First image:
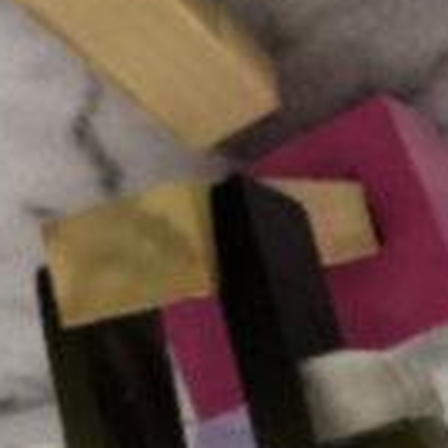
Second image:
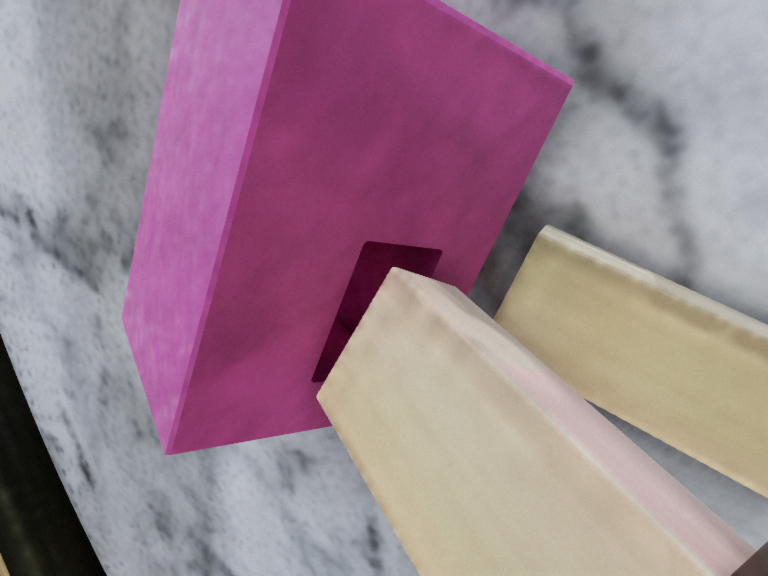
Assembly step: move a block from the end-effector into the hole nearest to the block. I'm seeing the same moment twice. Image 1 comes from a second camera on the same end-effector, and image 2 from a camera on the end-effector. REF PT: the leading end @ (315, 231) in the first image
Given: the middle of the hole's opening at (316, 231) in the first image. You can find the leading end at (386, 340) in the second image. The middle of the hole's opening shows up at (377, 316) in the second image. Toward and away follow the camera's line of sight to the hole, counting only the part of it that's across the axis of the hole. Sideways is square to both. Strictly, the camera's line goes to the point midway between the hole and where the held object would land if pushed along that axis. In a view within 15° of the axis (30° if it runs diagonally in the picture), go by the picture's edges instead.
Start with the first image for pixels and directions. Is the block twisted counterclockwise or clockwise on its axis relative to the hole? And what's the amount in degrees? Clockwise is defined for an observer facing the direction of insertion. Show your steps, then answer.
Across its leading end, its midline runs from (306, 196) to (324, 265)
Matched to the hole, that would run from (301, 198) to (329, 264)
So it's rolled about 10° clockwise
Answer: clockwise, 10°
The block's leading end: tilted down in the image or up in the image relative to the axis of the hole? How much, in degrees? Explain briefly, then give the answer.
Leading end at (315, 231)
50 mm back along its center line: (203, 245)
If it were straight, that would be at (196, 228)
The difference has a component of 16.6 px down in the image
At about 6.49 px/mm, that's 16.6 / 6.49 = 2.6 mm
Its tail end leans asin(2.6 / 50) = 3° that way, so its leading end points up in the image
Answer: up, 3°
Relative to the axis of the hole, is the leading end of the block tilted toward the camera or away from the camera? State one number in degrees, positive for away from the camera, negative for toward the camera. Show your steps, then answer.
If it were straight, the block would be seen about 22° from end-on
It's seen about 20° from end-on
Its tail end leans 22 - 20 = 2° toward the camera, so its leading end points away from the camera
Answer: +2
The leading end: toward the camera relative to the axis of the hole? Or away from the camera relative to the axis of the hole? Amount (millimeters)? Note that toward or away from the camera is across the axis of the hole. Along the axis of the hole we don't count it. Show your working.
The first image: leading end at (315, 231), hole at (316, 231)
The second image: leading end at (386, 340), hole at (377, 316)
Let g be the gap along the axis, d the offset away from the first image's camera, and s the offset downward in the first image
s ≈ 0.0 mm
In the first image it looks 0.3 mm out along the axis: 0.37 g + 0.93 d = 0.3
In the second image it looks 3.7 mm out along the axis: 0.77 g - 0.11 d - 0.63 s = 3.7
Solving: g = 4.6 mm, d = -1.5 mm
Answer: toward, 1.5 mm
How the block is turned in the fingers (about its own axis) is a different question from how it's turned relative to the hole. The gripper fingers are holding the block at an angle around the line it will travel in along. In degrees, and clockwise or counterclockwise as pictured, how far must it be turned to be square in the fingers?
7 degrees, counterclockwise
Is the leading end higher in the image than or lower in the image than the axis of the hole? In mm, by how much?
0.0 mm
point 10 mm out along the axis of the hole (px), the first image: (298, 230)
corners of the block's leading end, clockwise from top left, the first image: (254, 211), (361, 180), (379, 251), (271, 279)
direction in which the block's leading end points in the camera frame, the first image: [0.38, -0.03, 0.92]
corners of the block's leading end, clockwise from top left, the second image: (391, 264), (455, 285), (382, 401), (313, 396)
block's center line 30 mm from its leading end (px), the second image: (514, 494)
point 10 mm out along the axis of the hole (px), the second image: (412, 353)
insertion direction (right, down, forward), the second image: [-0.54, -0.52, 0.66]
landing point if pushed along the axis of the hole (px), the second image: (370, 323)
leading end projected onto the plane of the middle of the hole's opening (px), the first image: (323, 231)
